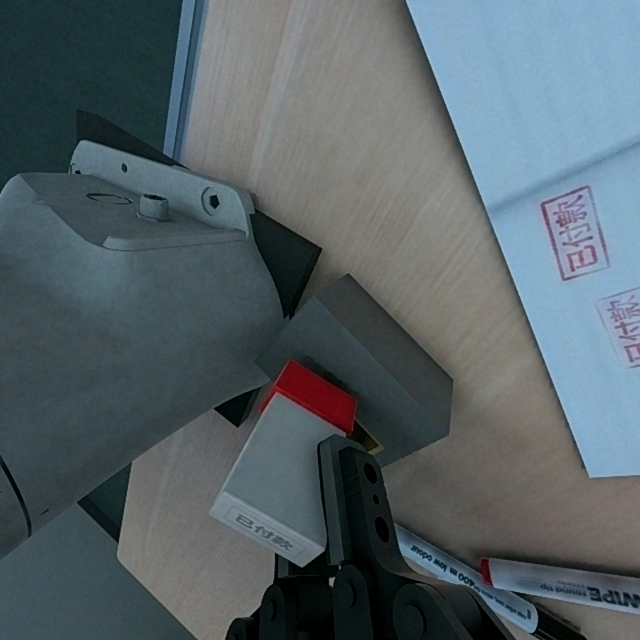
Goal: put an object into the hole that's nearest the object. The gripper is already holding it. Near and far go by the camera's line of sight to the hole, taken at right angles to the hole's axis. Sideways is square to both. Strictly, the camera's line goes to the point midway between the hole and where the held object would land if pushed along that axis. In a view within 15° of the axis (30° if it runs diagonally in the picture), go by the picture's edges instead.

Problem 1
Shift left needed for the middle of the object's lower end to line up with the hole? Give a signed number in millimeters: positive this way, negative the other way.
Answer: -20.8
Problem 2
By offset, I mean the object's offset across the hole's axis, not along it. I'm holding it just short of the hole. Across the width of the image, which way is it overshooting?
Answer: To the left.
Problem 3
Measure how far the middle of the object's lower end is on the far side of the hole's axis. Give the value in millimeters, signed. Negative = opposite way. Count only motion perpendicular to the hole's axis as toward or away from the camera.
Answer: -18.6
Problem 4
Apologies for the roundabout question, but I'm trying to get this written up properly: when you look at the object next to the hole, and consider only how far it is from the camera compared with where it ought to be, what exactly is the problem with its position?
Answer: It's too close to the camera
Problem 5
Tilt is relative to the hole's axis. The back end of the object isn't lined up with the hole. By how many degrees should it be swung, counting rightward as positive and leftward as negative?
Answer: -12.7°
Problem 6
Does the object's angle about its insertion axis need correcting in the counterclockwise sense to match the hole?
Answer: No.
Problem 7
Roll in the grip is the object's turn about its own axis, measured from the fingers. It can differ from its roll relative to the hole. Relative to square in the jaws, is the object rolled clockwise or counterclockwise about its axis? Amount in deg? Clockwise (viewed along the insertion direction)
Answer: 16.2 degrees counterclockwise
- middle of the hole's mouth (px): [341, 425]
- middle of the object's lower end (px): [315, 390]
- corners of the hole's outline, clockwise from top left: [306, 407], [327, 390], [379, 445], [355, 459]
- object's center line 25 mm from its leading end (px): [301, 429]
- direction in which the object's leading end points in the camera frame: [0.21, -0.43, 0.88]
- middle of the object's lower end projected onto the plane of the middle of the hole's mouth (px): [323, 380]
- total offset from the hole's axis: 27.9 mm
